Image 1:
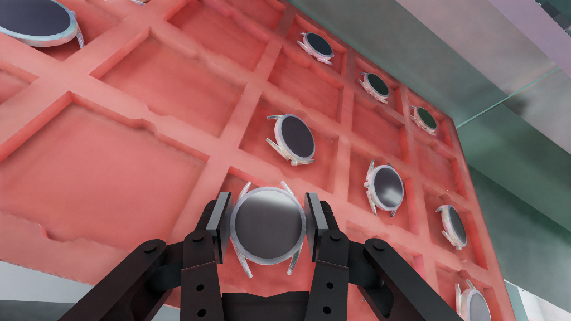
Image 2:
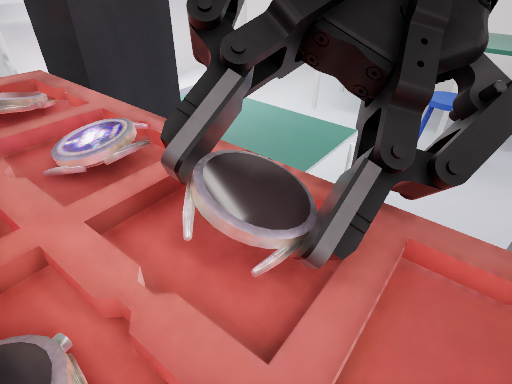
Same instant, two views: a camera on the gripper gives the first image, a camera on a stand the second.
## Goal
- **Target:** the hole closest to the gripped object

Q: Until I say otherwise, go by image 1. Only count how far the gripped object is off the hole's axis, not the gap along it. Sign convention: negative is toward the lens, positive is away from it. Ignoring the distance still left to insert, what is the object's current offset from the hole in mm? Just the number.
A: -7.0
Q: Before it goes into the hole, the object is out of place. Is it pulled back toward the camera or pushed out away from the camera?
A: Pulled back
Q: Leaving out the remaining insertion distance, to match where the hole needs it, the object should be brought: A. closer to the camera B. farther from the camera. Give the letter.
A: B
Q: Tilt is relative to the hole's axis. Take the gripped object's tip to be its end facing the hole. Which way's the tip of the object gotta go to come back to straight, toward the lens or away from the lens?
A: Toward
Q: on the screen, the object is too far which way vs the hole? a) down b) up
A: b
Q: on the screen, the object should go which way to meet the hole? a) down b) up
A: a
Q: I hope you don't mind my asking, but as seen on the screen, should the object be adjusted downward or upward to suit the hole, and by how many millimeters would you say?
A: Downward, 7.1 mm
